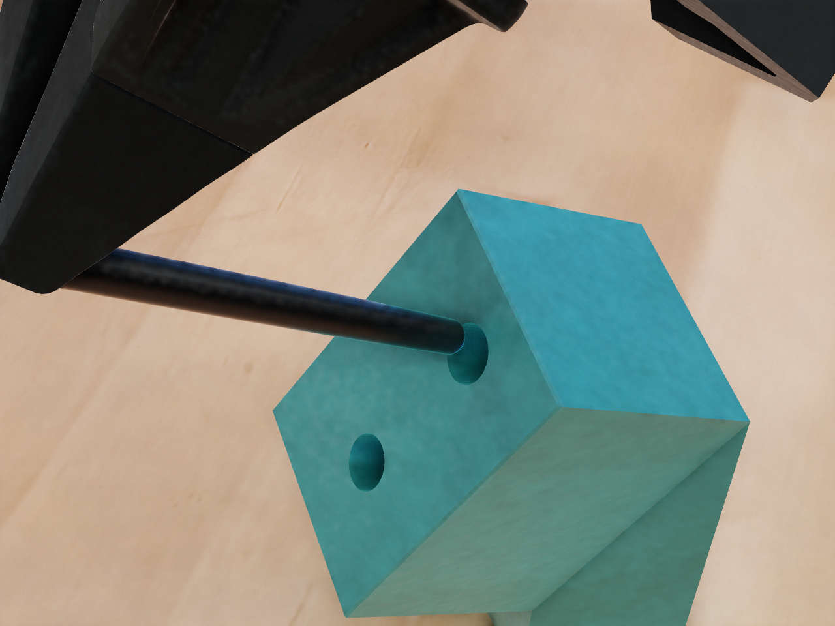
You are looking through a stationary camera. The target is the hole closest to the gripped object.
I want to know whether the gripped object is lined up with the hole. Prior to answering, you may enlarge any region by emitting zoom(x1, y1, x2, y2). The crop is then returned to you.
zoom(340, 220, 560, 440)
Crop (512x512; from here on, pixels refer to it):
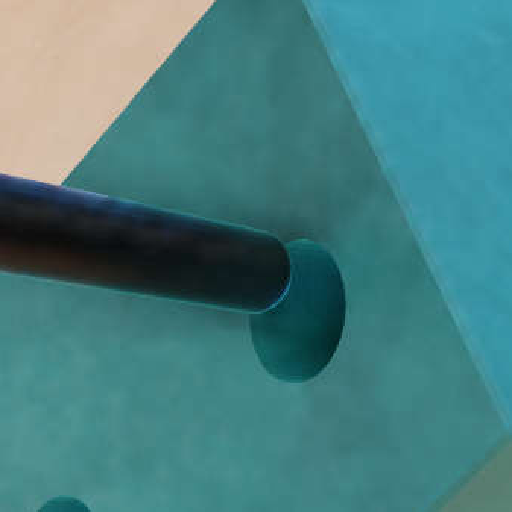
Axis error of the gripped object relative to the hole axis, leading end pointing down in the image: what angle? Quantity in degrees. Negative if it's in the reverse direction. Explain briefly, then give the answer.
Leading end at [273, 275]
20 mm back along its center line: [77, 238]
If it were straight, that would be at [70, 252]
The difference has a component of 14.7 px up in the image
At about 13.43 px/mm, that's 14.7 / 13.43 = 1.1 mm
Its rear end leans asin(1.1 / 20) = 3° that way, so its leading end points down in the image
=> 3
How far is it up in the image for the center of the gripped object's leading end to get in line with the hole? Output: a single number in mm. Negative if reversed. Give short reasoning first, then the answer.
Leading end at [273, 275], hole at [296, 311]
Gap along the axis ≈ 2.0 mm
Pushed straight in, it lands at [292, 277]
Its miss has a component of 33.5 px up in the image
Scale that way ≈ 12.77 px/mm
Offset = 33.5 / 12.77 = 2.6 mm
=> -2.6
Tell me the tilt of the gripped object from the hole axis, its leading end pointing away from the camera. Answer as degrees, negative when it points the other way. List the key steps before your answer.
If it were straight, the gripped object would be seen about 49° from end-on
It's seen about 47° from end-on
Its rear end leans 49 - 47 = 2° toward the camera, so its leading end points away from the camera
=> 2
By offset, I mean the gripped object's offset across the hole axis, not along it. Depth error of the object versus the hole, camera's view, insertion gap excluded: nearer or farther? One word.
farther
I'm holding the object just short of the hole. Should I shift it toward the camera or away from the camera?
I should shift it toward the camera.
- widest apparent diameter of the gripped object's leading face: 82 px
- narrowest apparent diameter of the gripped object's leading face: 55 px
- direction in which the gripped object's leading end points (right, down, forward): [0.74, 0.15, 0.65]
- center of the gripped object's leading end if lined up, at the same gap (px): [278, 309]
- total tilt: 4°
